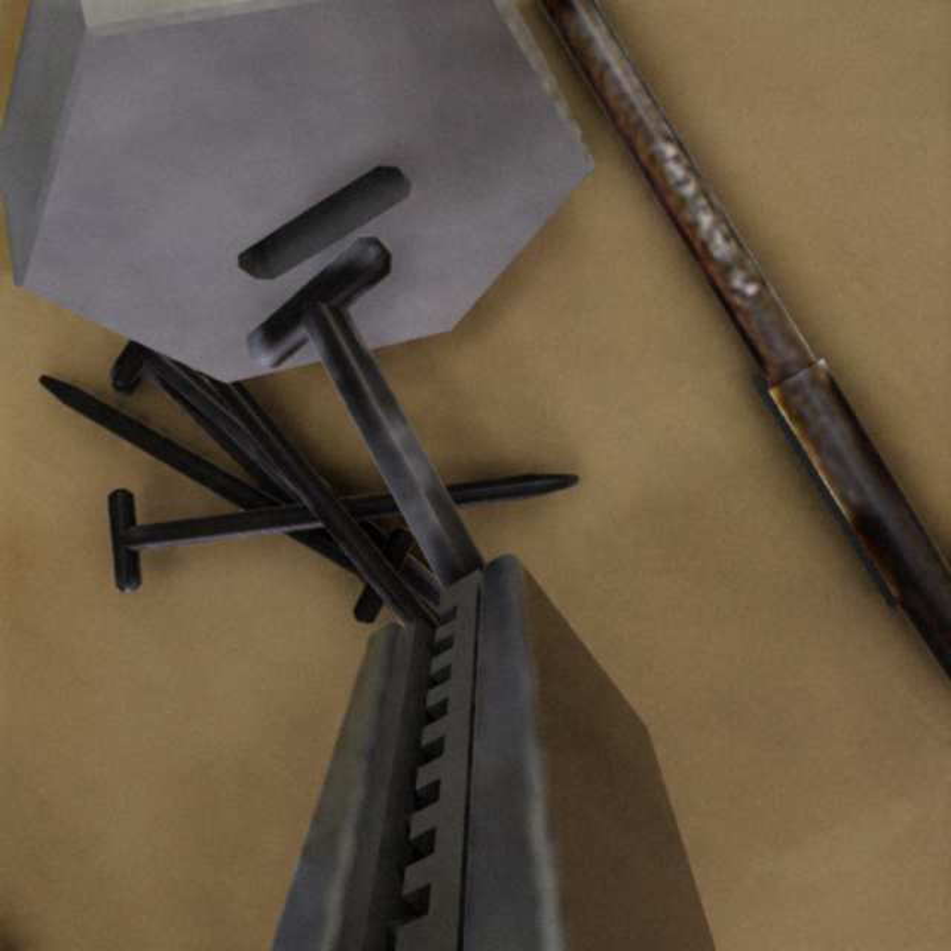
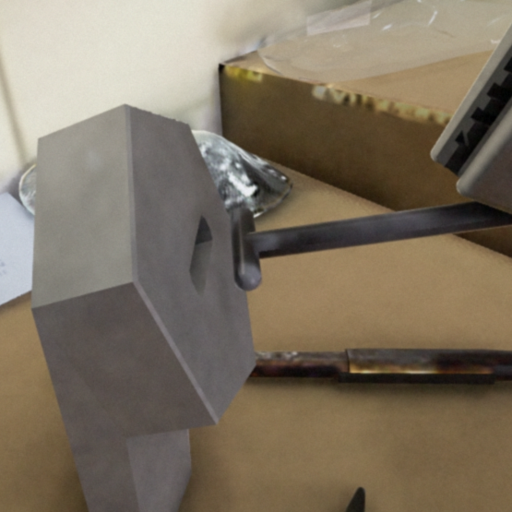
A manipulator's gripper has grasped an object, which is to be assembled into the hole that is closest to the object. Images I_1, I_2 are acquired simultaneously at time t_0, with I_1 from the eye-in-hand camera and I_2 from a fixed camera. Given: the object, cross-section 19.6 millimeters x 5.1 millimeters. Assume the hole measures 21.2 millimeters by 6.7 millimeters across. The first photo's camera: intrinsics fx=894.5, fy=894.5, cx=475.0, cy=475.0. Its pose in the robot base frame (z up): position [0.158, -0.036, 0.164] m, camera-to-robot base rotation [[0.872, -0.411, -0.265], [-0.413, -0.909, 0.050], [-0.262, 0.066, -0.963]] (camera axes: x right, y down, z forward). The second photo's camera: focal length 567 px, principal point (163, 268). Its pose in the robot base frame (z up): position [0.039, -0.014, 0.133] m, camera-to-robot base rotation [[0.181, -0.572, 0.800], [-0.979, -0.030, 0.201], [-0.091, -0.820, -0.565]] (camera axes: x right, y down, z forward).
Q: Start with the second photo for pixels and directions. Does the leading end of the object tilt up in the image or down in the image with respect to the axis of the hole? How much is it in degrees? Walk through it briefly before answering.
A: Leading end at (232, 249)
30 mm back along its center line: (404, 225)
If it were straight, that would be at (405, 202)
The difference has a component of 22.6 px down in the image
At about 5.95 px/mm, that's 22.6 / 5.95 = 3.8 mm
Its rear end leans asin(3.8 / 30) = 7° that way, so its leading end points up in the image
Answer: Up, 7°
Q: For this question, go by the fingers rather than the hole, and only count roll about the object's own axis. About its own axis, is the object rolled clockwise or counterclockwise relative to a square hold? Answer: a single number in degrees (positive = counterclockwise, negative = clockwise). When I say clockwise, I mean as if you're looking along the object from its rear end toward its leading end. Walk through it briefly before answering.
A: Across its leading end, its midline runs from (230, 240) to (233, 257)
Square in the fingers, that would run from (230, 239) to (233, 259)
So it's rolled about 10° counterclockwise
Answer: 10
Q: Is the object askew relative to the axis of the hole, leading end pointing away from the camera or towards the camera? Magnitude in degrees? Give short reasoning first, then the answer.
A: If it were straight, the object would be seen about 75° from end-on
It's seen about 87° from end-on
Its rear end leans 87 - 75 = 12° away from the camera, so its leading end points towards the camera
Answer: Towards, 12°
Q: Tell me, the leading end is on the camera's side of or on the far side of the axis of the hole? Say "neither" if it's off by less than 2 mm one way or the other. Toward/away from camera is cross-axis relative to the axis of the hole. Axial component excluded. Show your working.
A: The second photo: leading end at (232, 249), hole at (202, 253)
The first photo: leading end at (308, 285), hole at (323, 225)
Let g be the gap along the axis, d the offset away from the second photo's camera, and s the offset downward in the second photo
s ≈ 0.6 mm
In the second photo it looks 5.5 mm out along the axis: 0.95 g + 0.31 d = 5.5
In the first photo it looks -3.4 mm across the axis (right is positive): 0.99 d - 0.15 s = -3.4
Solving: g = 6.9 mm, d = -3.3 mm
Answer: Camera's side
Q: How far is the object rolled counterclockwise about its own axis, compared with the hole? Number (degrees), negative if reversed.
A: 9
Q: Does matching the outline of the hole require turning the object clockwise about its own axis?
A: Yes
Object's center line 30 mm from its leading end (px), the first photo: (440, 532)
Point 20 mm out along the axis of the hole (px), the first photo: (371, 380)
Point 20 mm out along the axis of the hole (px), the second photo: (304, 226)
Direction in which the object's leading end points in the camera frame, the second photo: [-0.98, 0.13, 0.17]
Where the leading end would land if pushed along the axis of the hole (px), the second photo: (197, 258)
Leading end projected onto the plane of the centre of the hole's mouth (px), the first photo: (293, 234)
